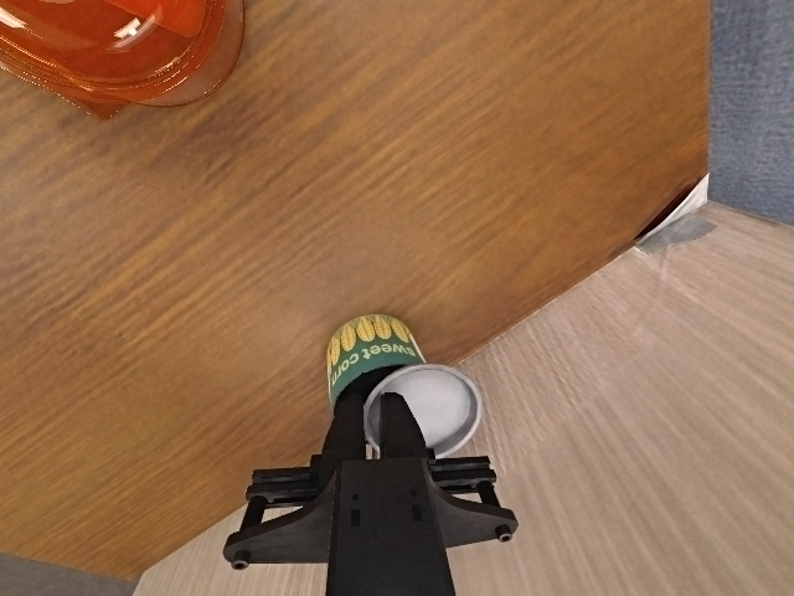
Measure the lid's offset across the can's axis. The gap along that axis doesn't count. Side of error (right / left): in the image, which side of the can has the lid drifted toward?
Right
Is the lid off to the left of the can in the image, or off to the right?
It's off to the right.
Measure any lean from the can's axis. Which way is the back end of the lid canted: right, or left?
It's canted left.
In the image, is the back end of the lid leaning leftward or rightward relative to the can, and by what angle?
Leftward, 5°
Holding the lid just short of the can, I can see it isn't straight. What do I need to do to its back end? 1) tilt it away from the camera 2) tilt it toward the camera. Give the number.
1
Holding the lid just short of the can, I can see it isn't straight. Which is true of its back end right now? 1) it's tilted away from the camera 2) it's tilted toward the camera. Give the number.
2
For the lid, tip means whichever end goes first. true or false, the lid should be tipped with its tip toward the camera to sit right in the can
true
